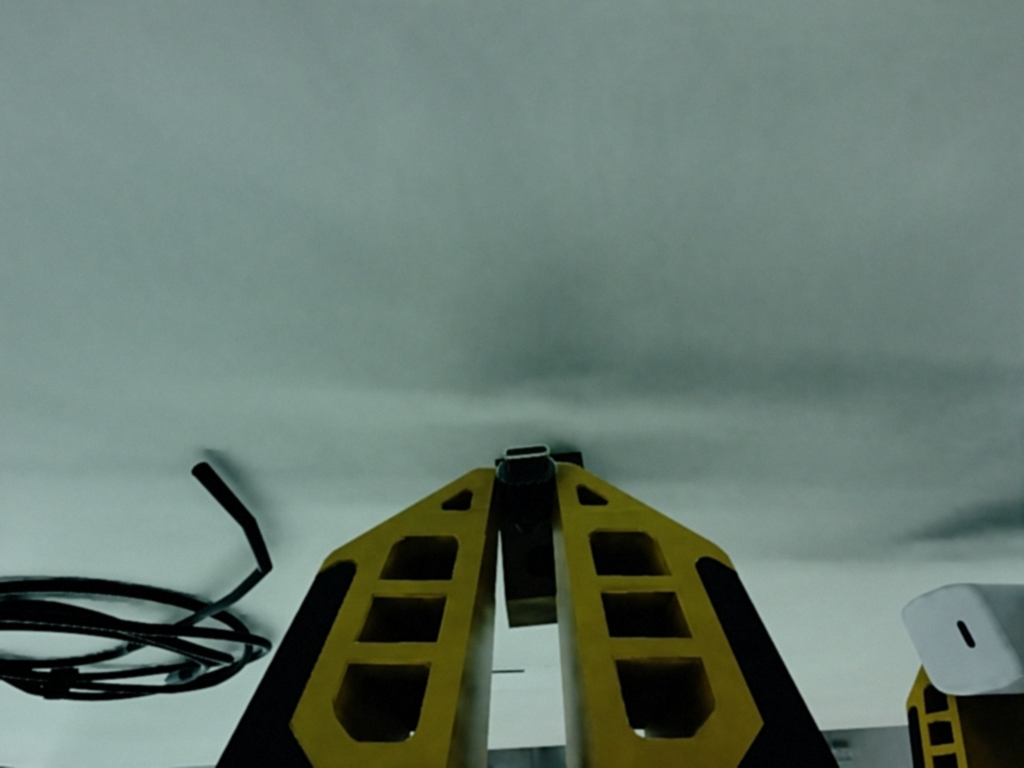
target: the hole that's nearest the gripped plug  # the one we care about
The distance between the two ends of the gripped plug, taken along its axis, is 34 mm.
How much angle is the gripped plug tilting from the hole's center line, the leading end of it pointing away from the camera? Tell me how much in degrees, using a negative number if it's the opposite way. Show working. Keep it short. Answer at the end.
Leading end at [528, 525]
30 mm back along its center line: [526, 462]
If it were straight, that would be at [526, 458]
The difference has a component of 4.0 px nearer to the camera
At about 4.67 px/mm, that's 4.0 / 4.67 = 0.9 mm
Its tail end leans asin(0.9 / 30) = 2° that way, so its leading end points further from the camera
Answer: 2

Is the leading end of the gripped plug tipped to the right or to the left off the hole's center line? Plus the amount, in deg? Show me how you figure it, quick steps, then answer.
Leading end at [528, 525]
30 mm back along its center line: [526, 462]
If it were straight, that would be at [526, 458]
The difference has a component of 0.3 px to the right
At about 5.37 px/mm, that's 0.3 / 5.37 = 0.1 mm
Its tail end leans asin(0.1 / 30) = 0° that way
Answer: 0°

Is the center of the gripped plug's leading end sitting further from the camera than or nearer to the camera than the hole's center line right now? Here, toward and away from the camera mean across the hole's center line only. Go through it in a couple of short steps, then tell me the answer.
Leading end at [528, 525], hole at [552, 559]
Gap along the axis ≈ 12.5 mm
Pushed straight in, it lands at [528, 546]
Its miss has a component of 12.6 px further from the camera
Scale that way ≈ 3.96 px/mm
Offset = 12.6 / 3.96 = 3.2 mm
Answer: Further

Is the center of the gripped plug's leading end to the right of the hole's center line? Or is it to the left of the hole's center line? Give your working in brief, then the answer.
Leading end at [528, 525], hole at [552, 559]
Gap along the axis ≈ 12.5 mm
Pushed straight in, it lands at [528, 546]
Its miss has a component of 23.7 px to the left
Scale that way ≈ 4.06 px/mm
Offset = 23.7 / 4.06 = 5.8 mm
Answer: Left
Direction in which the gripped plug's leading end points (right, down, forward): [0.03, 0.60, 0.80]
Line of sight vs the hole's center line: 20°
